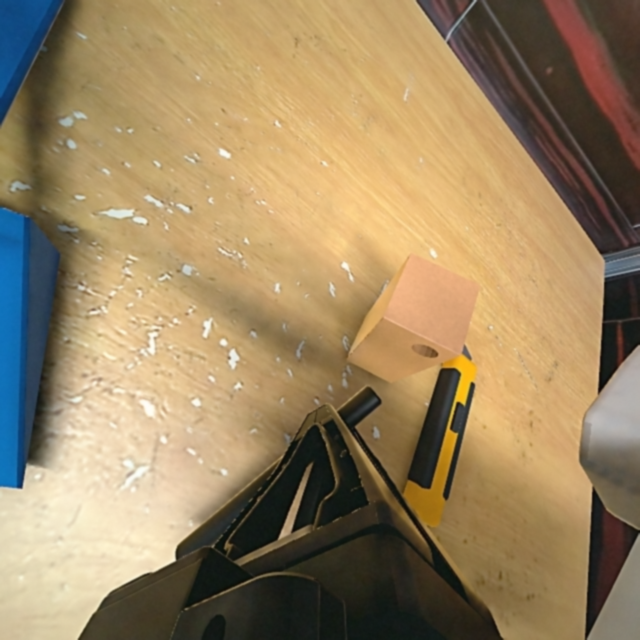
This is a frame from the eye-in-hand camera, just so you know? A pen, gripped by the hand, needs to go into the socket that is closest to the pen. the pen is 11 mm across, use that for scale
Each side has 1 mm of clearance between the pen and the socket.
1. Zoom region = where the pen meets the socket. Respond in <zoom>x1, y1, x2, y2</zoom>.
<zoom>290, 300, 470, 480</zoom>
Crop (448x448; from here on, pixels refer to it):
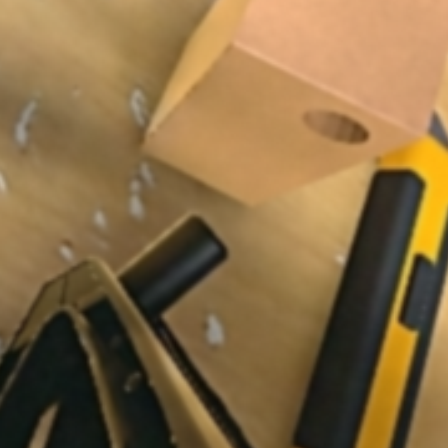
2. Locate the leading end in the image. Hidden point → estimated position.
[213, 231]
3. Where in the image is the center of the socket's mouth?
[335, 127]
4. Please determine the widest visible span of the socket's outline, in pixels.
70 px
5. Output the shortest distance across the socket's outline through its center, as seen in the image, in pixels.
27 px
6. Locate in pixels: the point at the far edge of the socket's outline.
[328, 138]
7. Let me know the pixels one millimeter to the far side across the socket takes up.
2.2
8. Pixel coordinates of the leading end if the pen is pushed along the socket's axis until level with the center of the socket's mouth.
[261, 107]
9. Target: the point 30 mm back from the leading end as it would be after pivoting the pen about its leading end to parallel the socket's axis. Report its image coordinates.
[151, 388]
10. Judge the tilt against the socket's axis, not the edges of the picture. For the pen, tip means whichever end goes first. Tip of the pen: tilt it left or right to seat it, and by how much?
Left by 28°
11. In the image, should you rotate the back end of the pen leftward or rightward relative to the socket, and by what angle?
Rightward, 28°
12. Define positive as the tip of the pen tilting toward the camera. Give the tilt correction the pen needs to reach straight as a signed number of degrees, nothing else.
-11
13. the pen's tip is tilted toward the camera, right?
yes
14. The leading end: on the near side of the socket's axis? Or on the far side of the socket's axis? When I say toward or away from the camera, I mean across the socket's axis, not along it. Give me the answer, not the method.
far side
